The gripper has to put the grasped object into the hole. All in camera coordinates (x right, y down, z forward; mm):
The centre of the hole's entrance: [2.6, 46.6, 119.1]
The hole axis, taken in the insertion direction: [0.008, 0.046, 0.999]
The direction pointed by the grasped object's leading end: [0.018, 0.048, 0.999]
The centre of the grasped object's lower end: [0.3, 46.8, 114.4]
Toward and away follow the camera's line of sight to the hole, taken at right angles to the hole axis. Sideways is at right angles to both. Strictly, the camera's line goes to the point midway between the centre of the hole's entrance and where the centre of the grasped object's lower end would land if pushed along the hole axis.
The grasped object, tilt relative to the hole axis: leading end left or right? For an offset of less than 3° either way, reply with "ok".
ok
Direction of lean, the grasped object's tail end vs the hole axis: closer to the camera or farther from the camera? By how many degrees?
0°
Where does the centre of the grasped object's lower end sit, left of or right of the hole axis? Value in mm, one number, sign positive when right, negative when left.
-2
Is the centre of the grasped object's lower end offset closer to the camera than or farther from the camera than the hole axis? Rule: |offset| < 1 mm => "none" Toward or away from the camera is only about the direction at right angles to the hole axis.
none
